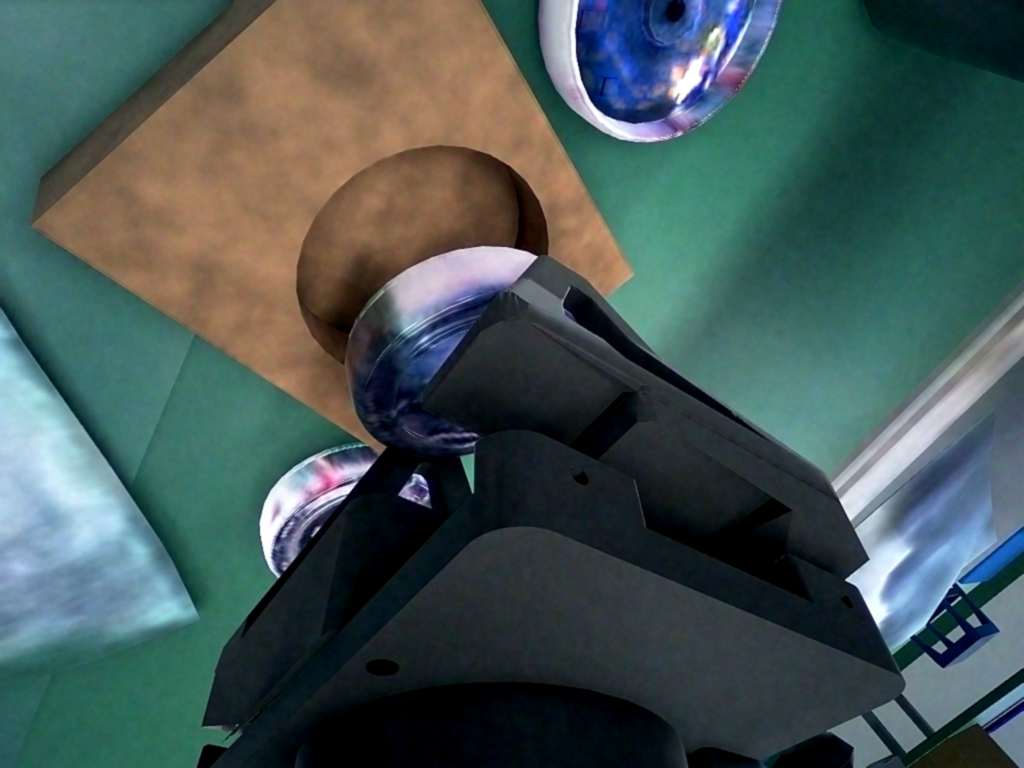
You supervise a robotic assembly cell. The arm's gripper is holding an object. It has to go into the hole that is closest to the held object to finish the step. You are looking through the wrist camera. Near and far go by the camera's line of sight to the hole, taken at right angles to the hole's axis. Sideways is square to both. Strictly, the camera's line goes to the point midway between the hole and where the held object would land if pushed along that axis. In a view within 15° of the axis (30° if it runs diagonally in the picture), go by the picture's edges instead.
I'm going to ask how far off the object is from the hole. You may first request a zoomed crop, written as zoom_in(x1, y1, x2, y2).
zoom_in(180, 20, 720, 560)
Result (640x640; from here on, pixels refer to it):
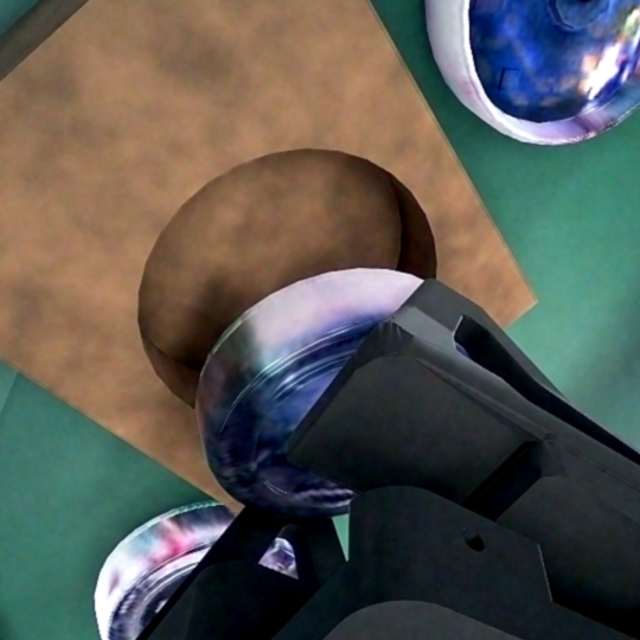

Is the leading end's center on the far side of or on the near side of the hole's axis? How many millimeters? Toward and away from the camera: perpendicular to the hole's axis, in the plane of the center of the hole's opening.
Far side, 16.8 mm

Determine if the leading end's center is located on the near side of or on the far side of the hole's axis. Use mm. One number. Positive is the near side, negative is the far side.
-16.8

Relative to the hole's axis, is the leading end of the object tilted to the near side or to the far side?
Near side

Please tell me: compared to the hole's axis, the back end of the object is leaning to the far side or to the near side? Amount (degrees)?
Far side, 6.5 degrees

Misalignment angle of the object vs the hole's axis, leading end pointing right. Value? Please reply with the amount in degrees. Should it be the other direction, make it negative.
8.4

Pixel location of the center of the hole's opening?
(298, 303)

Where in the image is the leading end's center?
(336, 378)

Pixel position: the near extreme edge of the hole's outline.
(217, 176)

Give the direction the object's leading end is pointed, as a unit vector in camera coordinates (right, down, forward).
[-0.32, -0.74, 0.59]

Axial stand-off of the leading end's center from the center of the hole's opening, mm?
8.4 mm

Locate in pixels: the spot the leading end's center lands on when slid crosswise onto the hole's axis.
(311, 323)

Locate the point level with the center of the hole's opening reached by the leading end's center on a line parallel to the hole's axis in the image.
(324, 358)

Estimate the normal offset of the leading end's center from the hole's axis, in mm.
16.9 mm
